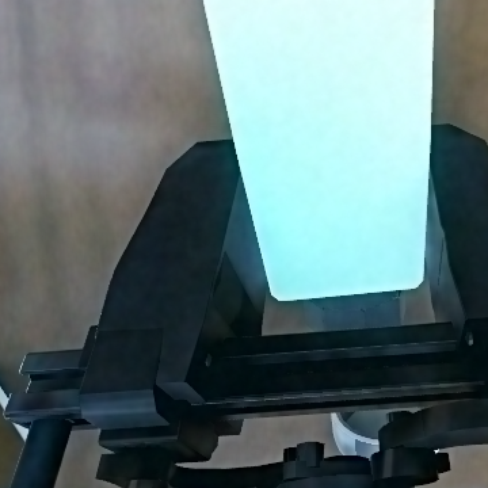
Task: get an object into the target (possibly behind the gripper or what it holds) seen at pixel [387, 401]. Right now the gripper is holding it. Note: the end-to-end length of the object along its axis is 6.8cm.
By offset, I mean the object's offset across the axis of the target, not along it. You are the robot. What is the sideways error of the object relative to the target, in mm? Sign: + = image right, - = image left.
-5.7 mm

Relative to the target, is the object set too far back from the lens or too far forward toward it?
Too far forward toward the lens, 3.3 mm.

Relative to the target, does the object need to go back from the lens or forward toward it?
Back from the lens, 3.3 mm.

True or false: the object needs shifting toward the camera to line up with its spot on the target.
False
